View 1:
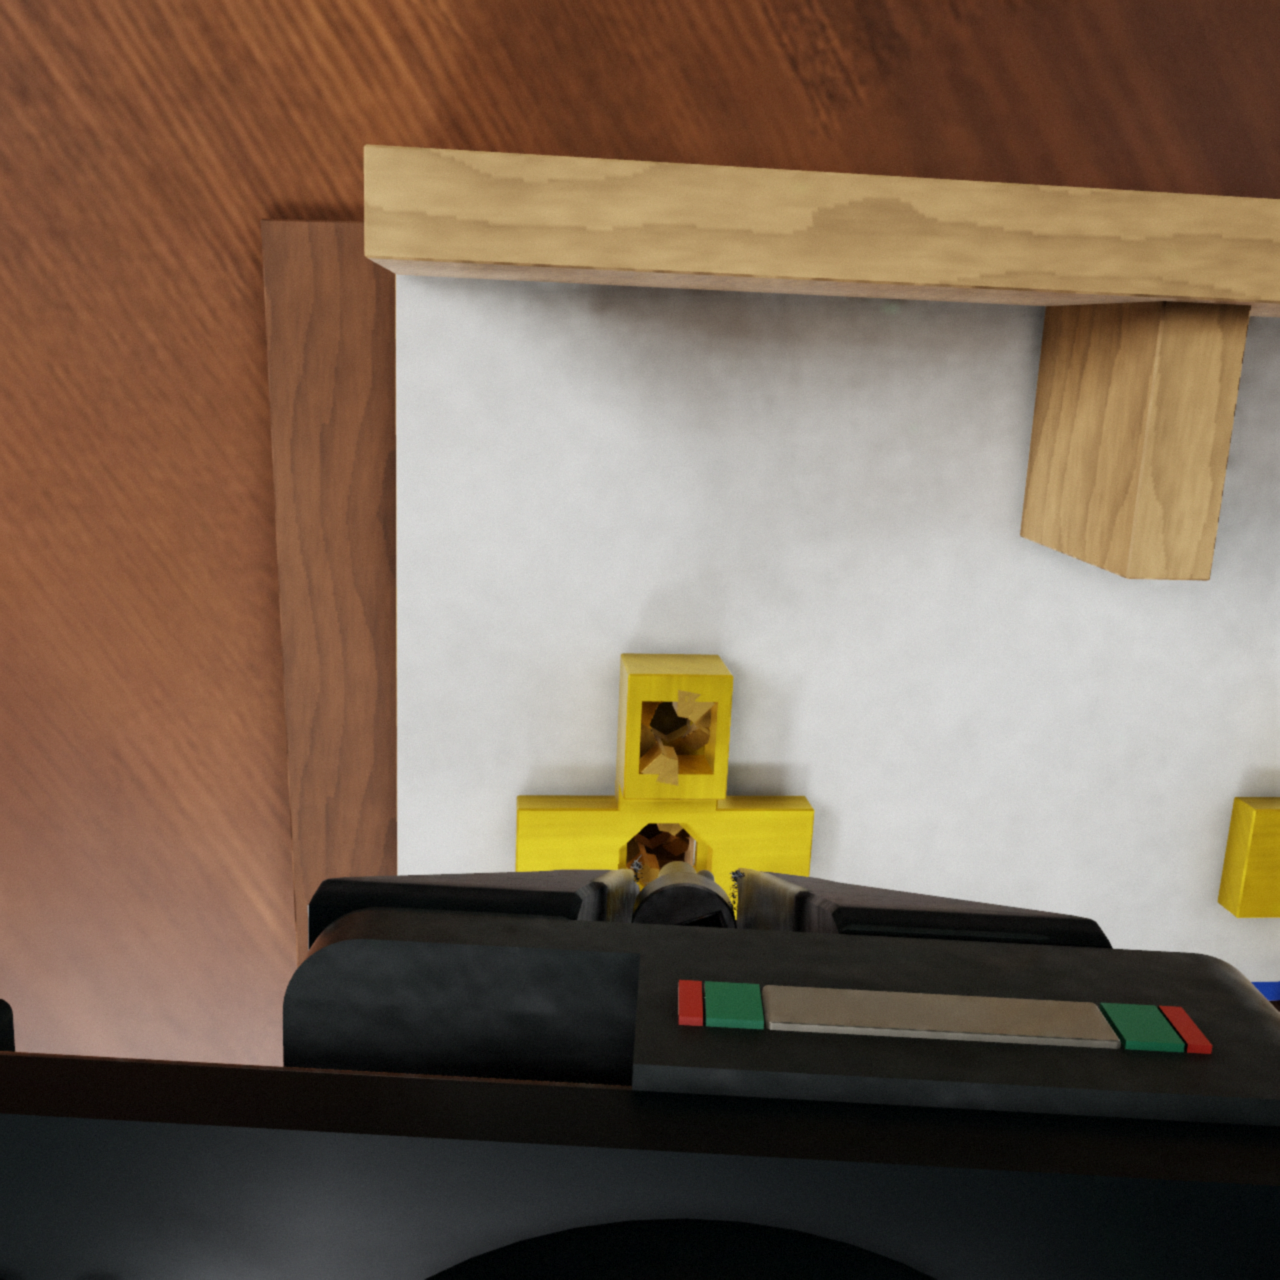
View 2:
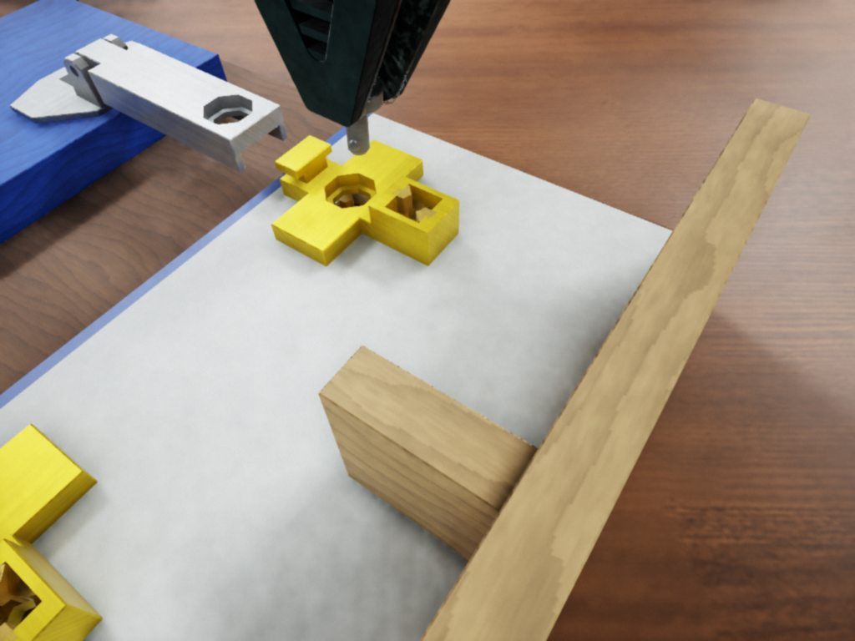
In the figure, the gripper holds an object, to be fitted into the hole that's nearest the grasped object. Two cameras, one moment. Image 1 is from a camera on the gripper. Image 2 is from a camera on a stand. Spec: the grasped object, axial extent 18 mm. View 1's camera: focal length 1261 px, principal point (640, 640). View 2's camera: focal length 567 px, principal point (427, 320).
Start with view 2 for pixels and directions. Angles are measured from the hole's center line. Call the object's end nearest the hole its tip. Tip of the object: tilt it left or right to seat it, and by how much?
Right by 3°
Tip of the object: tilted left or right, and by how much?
Left by 3°
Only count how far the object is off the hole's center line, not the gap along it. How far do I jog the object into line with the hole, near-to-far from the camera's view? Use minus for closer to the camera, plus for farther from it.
+3.7 mm
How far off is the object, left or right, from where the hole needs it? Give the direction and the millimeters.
4.3 mm right
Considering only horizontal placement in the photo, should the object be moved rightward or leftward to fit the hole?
It should be moved leftward.
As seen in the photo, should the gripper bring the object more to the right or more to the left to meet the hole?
It should bring it more to the left.
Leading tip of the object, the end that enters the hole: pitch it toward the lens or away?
Away
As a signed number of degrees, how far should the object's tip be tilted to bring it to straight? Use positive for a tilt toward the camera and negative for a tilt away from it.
-4°
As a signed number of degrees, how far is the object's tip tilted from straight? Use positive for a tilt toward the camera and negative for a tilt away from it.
+4°
